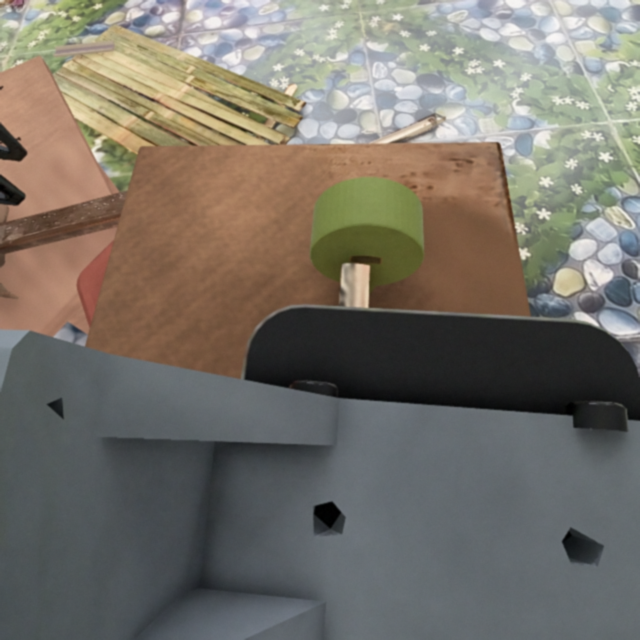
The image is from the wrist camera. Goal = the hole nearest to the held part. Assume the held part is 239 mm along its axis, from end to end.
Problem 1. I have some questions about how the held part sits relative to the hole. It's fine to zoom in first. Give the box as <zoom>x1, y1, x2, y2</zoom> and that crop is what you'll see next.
<zoom>300, 240, 400, 340</zoom>
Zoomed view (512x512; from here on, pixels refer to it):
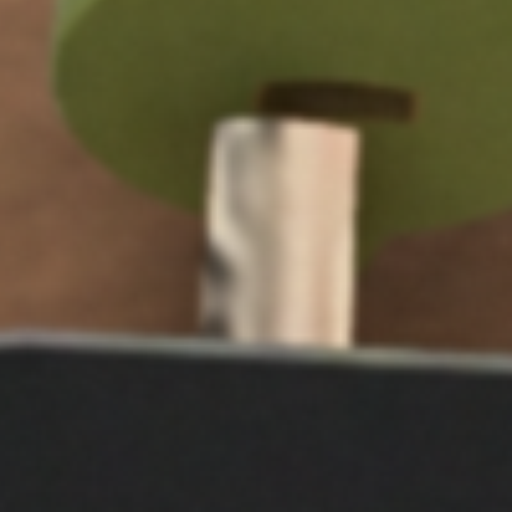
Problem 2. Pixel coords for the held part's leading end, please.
(285, 135)
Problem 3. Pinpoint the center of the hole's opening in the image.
(337, 99)
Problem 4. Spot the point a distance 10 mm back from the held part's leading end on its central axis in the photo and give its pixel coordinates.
(280, 235)
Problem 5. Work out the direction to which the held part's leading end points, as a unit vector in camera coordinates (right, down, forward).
[0.07, -0.91, 0.40]
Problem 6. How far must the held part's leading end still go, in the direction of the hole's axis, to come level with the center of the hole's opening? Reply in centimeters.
0.2 cm
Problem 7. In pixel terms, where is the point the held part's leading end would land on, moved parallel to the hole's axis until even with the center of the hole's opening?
(286, 112)
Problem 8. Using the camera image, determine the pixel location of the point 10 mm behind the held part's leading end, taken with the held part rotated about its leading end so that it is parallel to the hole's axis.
(281, 234)
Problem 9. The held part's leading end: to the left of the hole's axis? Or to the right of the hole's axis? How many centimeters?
0.4 cm left
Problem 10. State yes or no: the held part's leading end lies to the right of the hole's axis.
no
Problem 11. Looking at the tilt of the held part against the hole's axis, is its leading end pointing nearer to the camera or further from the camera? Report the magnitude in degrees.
0°
